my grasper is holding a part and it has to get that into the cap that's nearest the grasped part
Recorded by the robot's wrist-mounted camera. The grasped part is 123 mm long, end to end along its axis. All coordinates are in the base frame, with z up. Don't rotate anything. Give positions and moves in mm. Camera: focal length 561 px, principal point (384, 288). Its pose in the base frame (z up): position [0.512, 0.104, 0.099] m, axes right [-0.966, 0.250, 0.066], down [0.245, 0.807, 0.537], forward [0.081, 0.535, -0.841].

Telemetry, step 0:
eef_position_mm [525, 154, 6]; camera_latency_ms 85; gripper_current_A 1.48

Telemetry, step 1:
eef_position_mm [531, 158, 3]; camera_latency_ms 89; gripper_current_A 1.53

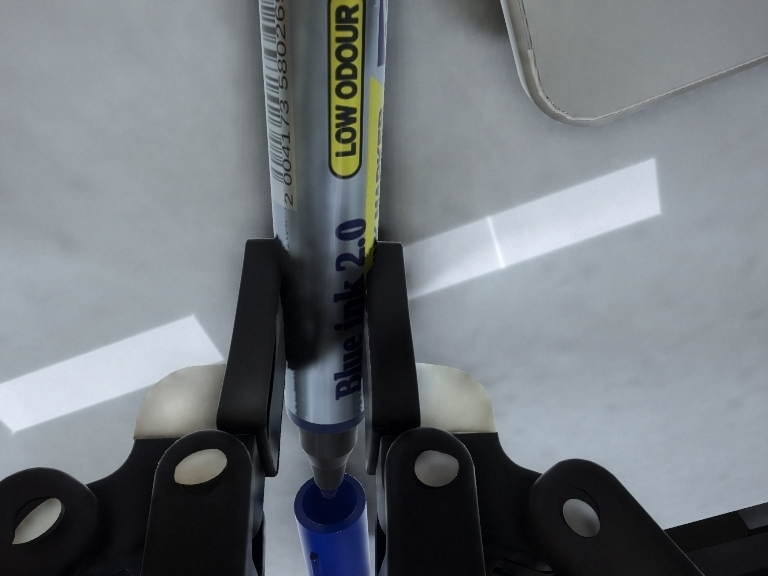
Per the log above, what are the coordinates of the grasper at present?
[531, 158, 3]
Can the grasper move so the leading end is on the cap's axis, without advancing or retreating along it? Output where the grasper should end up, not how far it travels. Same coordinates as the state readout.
[531, 158, 3]
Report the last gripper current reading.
1.53 A
